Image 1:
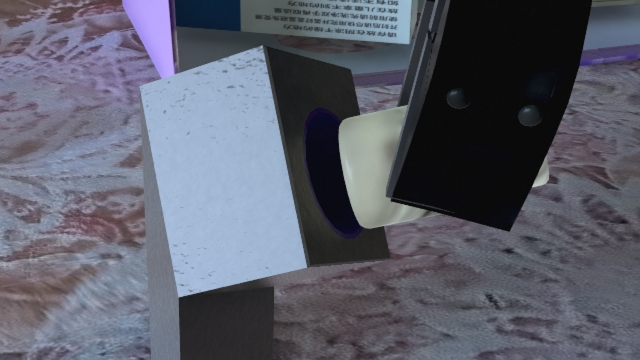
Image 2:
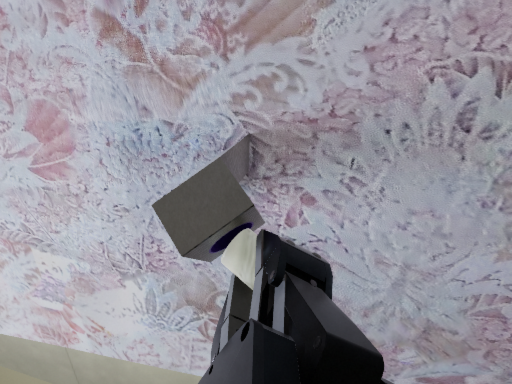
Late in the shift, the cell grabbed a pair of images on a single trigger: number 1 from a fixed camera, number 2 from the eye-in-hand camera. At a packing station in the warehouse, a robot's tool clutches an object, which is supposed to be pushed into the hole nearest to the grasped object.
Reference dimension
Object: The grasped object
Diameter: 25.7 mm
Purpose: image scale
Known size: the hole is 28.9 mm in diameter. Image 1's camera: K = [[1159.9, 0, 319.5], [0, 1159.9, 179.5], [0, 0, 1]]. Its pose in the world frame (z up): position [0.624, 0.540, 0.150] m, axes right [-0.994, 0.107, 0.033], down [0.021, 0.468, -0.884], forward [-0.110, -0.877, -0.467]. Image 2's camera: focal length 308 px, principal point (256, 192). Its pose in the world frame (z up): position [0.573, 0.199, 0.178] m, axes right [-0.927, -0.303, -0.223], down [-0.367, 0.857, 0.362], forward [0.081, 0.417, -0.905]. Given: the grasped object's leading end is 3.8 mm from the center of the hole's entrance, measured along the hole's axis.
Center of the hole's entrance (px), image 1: (336, 173)
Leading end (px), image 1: (350, 175)
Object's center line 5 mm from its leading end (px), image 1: (371, 170)
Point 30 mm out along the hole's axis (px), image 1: (455, 141)
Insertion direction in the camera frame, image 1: [-0.88, 0.23, 0.42]
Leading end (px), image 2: (234, 244)
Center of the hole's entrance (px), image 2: (231, 237)
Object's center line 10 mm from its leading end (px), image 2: (247, 255)
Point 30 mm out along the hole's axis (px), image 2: (260, 280)
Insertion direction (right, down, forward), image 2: [-0.56, -0.77, 0.31]
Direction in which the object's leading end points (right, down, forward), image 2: [-0.77, -0.58, 0.27]
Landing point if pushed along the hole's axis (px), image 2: (230, 239)
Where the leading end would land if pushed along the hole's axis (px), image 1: (335, 179)
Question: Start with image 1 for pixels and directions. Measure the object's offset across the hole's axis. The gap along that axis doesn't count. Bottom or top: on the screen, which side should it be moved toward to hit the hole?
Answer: top
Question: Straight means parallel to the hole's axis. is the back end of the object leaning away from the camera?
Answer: yes
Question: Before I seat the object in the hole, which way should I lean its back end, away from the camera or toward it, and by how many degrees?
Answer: Toward the camera, by 15.8 degrees.
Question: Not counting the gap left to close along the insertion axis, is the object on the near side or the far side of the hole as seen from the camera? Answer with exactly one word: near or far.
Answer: near
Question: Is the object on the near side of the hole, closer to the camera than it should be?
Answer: Yes
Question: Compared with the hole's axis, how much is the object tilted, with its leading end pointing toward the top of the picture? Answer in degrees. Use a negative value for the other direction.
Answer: +3.1
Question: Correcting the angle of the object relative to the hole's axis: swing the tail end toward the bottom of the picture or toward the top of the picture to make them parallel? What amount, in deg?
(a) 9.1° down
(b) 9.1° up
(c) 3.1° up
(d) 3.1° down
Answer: c
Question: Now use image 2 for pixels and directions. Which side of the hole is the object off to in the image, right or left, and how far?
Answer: Left, 1 mm
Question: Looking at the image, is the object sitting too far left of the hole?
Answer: Yes
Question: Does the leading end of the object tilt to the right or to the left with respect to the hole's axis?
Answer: Left
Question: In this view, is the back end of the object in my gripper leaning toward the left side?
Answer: No
